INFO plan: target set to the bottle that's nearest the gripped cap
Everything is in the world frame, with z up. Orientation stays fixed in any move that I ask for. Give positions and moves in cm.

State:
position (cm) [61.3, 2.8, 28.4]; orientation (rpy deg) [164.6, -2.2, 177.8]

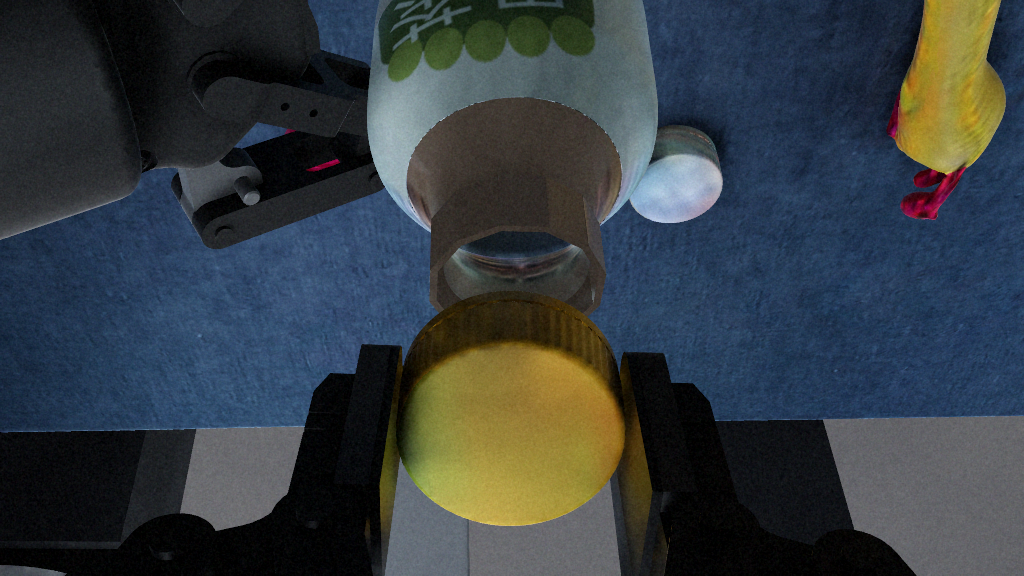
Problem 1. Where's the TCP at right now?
[61.3, 2.8, 28.4]
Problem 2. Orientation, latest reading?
[164.6, -2.2, 177.8]
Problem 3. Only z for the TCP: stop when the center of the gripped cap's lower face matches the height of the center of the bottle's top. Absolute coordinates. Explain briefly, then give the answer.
Now at [61.3, 2.8, 28.4]
Move by [0.0, 0.0, -1.8]
x: 61.3 + 0.0 = 61.3
y: 2.8 + 0.0 = 2.8
z: 28.4 - 1.8 = 26.6
=> [61.3, 2.8, 26.6]
